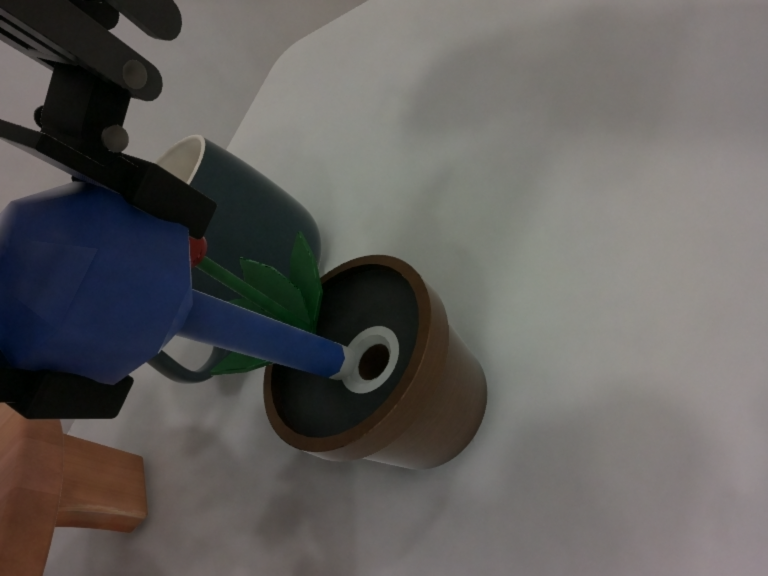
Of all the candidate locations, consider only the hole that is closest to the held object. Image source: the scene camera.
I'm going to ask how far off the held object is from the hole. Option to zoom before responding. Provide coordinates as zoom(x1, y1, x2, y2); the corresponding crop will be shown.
zoom(260, 290, 440, 470)
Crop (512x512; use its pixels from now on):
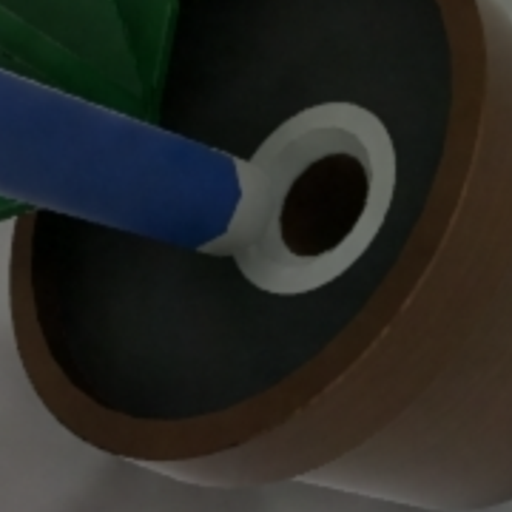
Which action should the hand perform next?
Swing the held object's rear end 9° up in the image and 7° farther from the camera, pivoting on its leading end. Move the held object 5 mm up in the image and 3 mm closer to the camera. Then push it straight in.
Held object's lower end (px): (243, 210)
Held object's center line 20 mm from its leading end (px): (113, 168)
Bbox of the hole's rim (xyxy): [254, 131, 367, 261]
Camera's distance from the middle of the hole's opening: 14.5 cm
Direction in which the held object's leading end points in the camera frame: [0.56, 0.33, 0.76]
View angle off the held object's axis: 41°
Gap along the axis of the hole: 4 mm
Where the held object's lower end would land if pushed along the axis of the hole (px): (264, 224)
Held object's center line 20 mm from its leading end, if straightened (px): (114, 131)
